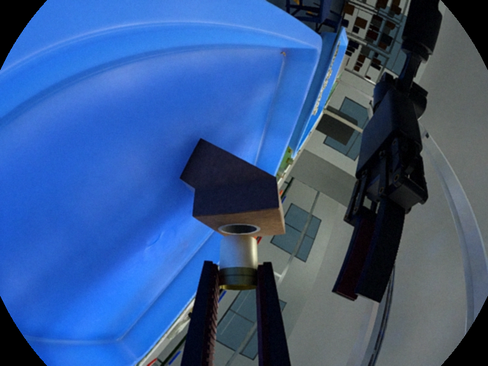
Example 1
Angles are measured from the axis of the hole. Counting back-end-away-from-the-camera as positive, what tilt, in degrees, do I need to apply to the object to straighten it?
12.2 degrees
